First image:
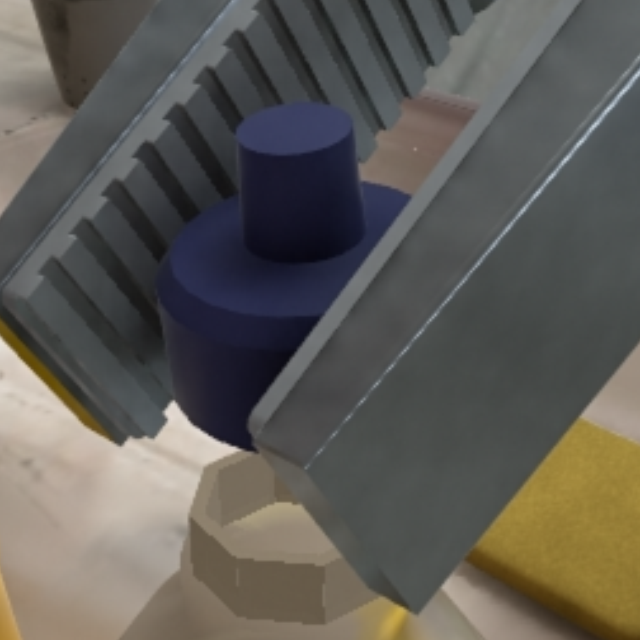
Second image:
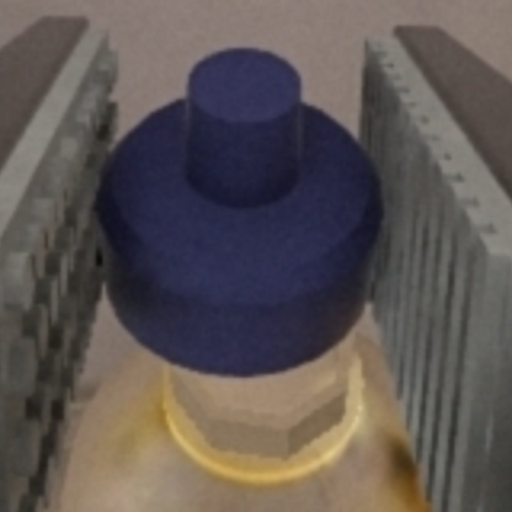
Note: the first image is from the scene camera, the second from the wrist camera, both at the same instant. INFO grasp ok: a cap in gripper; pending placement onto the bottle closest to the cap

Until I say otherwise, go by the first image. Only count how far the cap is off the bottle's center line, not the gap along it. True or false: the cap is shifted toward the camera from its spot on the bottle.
True
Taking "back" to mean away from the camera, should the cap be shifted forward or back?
back
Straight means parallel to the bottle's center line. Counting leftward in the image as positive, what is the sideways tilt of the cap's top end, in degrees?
4°
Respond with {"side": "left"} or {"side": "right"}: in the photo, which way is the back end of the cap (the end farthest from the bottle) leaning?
{"side": "left"}
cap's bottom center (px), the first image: [317, 366]
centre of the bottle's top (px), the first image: [295, 496]
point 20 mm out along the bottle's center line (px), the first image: [290, 305]
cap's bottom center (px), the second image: [238, 264]
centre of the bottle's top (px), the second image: [264, 343]
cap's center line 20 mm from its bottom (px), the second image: [244, 103]
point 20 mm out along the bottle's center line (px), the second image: [267, 226]
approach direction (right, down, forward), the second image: [-0.01, 0.65, 0.76]
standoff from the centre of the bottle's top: 15 mm
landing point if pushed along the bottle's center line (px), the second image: [239, 347]
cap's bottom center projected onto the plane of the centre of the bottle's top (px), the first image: [319, 506]
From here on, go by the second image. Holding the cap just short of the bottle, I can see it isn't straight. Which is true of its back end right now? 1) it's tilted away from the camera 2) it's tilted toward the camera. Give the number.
1
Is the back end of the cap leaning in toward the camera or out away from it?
away
